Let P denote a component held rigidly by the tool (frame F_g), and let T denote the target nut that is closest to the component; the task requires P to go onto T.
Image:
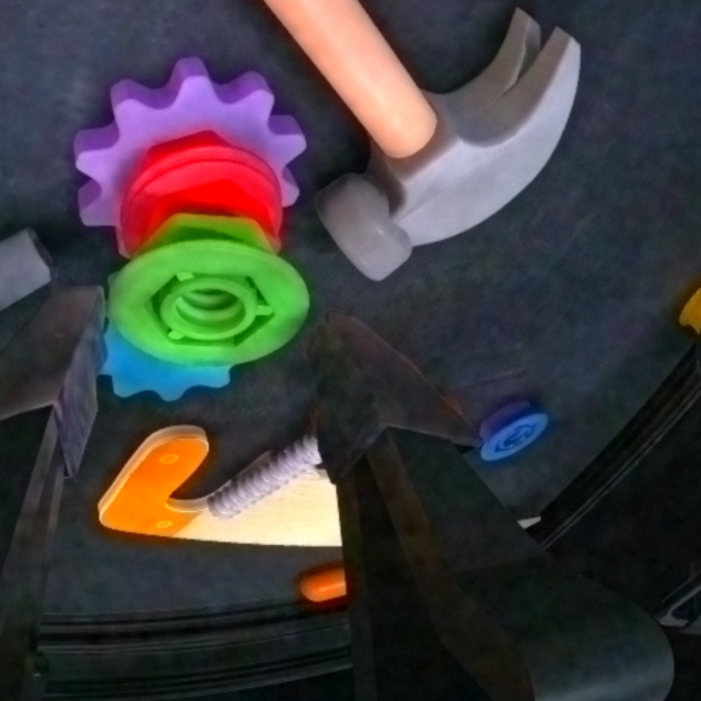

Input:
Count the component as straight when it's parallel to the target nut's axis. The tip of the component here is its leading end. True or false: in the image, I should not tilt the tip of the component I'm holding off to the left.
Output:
False
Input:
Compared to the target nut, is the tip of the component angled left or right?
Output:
Right.
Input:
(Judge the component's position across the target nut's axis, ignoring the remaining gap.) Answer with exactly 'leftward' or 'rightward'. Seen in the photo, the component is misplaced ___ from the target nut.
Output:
leftward
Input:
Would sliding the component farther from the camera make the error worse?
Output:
No
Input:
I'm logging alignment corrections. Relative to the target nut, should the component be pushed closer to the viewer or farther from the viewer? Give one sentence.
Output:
It should be pushed farther from the viewer.
